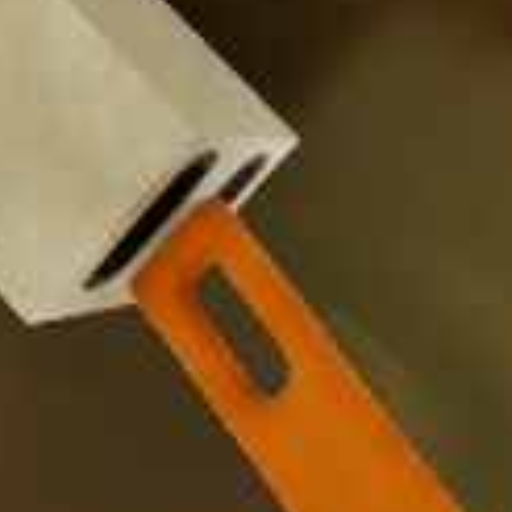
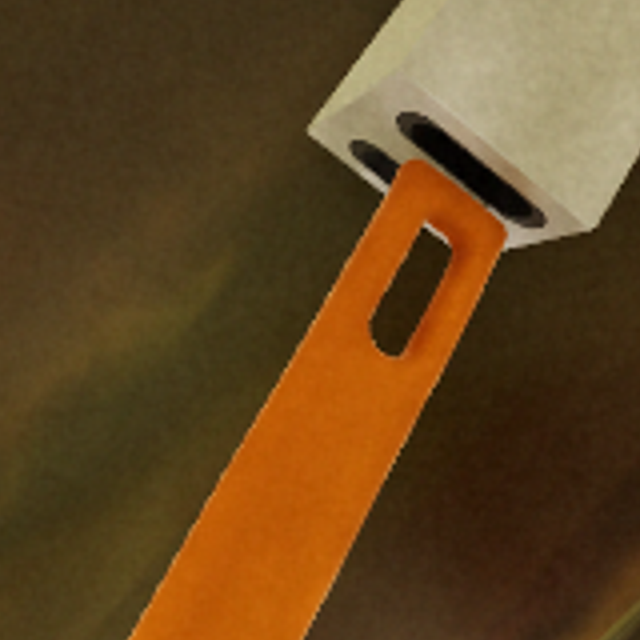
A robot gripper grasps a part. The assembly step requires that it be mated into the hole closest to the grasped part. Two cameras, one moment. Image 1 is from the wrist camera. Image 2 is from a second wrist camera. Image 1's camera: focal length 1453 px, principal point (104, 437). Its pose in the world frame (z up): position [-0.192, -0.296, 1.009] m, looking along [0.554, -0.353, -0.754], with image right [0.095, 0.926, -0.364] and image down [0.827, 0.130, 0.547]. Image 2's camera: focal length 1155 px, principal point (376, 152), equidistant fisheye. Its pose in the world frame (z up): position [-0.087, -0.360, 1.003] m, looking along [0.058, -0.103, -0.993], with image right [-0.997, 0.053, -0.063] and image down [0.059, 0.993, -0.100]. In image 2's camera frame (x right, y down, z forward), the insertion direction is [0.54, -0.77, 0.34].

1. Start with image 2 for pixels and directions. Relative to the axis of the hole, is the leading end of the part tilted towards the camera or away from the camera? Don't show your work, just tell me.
Away

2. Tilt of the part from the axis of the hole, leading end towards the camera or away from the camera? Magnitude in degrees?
19° away

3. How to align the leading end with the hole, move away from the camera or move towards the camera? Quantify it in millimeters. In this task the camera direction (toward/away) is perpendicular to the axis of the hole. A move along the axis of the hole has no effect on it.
0 mm

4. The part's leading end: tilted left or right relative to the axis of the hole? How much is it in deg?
5° left

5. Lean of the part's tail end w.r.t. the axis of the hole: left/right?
Right
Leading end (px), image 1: (170, 239)
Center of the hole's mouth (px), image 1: (150, 222)
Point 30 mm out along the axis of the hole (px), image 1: (279, 359)
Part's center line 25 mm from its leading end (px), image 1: (254, 353)
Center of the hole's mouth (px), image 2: (470, 172)
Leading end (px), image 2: (459, 194)
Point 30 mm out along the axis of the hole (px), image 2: (370, 321)
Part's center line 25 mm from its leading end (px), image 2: (399, 309)
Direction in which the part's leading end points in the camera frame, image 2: [0.40, -0.67, 0.63]
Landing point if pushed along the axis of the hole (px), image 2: (472, 173)
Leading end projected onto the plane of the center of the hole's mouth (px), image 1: (152, 220)

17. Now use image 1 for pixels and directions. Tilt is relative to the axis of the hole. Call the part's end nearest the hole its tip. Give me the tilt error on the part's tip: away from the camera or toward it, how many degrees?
Away from the camera, 18°
